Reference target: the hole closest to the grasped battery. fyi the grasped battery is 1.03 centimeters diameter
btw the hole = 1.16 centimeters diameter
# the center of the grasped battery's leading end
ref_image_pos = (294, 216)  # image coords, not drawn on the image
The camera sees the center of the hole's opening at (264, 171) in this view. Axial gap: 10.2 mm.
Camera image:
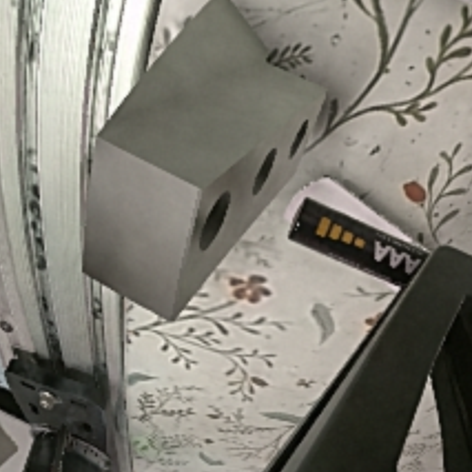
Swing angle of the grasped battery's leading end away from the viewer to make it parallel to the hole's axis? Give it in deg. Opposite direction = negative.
11

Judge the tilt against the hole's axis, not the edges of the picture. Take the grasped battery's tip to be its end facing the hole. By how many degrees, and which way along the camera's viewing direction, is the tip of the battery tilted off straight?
11° toward the camera

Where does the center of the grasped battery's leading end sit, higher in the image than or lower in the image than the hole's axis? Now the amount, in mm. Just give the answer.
6.0 mm lower

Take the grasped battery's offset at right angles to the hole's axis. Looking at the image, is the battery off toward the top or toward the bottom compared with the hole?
It's off toward the bottom of the image.

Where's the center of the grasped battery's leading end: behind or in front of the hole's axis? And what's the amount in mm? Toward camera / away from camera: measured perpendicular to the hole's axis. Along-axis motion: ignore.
Can't tell exactly from this view: probably between 3.0 mm in front and 8.0 mm behind. I'd look again from closer, or from another side.
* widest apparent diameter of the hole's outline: 53 px
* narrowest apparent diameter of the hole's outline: 11 px
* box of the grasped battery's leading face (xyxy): [285, 195, 304, 238]
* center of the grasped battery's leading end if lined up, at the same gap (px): (306, 191)
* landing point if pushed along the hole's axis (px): (253, 197)
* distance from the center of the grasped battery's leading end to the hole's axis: 6.1 mm
